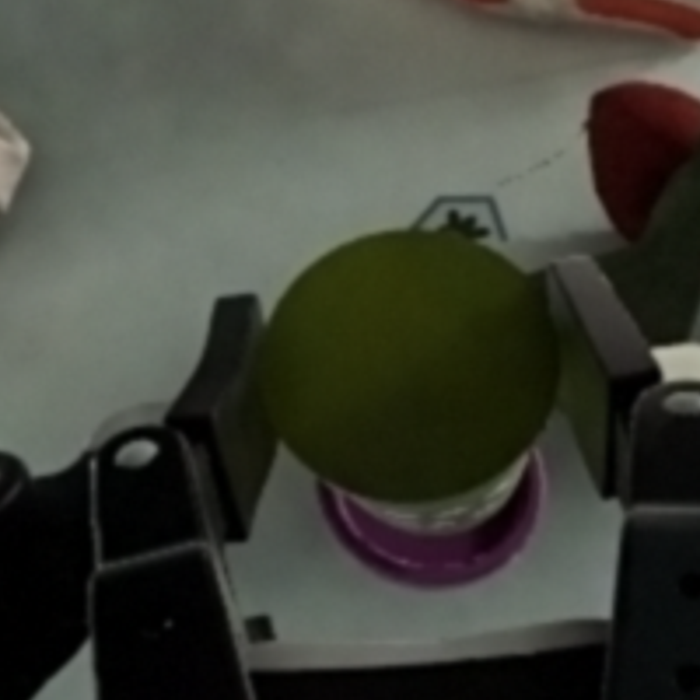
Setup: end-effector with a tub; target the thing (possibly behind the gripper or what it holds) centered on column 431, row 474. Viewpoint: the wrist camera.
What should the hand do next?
Tilt the tub's upper end 6° to the right and 10° further from the camera, pivoting on its lower end. Shift the tub 2.0 mm nearer to the camera. Then push it straight in.
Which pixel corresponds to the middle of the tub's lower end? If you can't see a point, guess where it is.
[433, 451]
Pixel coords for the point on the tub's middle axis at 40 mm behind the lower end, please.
[423, 377]
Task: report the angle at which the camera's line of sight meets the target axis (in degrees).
25°
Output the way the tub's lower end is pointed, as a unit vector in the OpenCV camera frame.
[0.04, 0.62, 0.79]
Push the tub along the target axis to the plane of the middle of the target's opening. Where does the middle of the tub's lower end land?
[430, 465]
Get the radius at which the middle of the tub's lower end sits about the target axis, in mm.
2.2 mm
